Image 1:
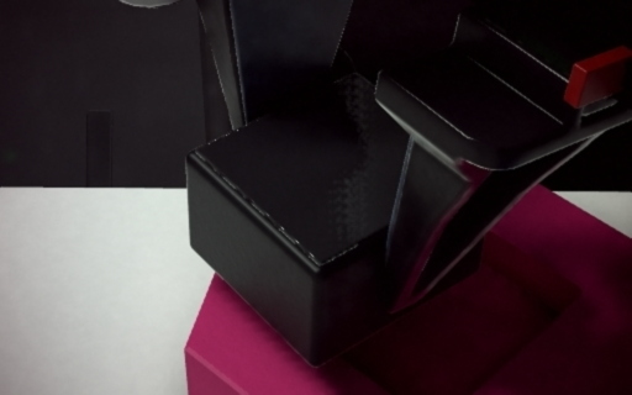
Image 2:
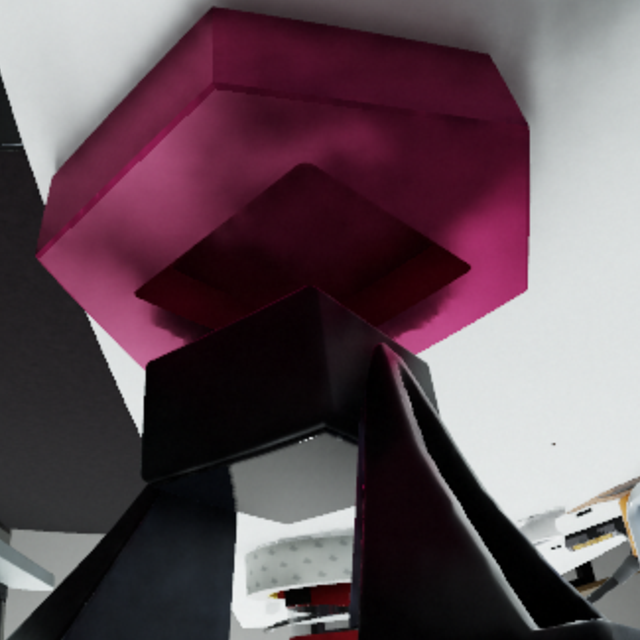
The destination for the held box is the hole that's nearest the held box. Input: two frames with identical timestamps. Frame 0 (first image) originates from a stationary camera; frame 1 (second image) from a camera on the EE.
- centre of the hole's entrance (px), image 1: (424, 295)
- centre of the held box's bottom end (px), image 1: (334, 259)
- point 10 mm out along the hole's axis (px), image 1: (427, 266)
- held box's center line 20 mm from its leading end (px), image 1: (337, 197)
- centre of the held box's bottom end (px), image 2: (291, 364)
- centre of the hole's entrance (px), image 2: (306, 284)
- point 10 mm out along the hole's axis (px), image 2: (312, 324)
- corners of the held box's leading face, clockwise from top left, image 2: (142, 360), (311, 278), (430, 361), (278, 423)
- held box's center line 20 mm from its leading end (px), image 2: (298, 442)
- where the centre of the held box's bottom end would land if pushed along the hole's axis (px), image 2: (288, 335)
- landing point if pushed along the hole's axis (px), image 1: (333, 283)
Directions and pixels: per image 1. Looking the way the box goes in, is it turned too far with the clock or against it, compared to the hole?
With it
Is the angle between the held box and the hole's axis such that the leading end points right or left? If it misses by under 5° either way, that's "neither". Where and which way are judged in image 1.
neither
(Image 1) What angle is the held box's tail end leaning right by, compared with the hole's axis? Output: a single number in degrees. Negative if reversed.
1
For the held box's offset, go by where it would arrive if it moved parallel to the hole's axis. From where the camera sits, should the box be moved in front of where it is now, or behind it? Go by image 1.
in front
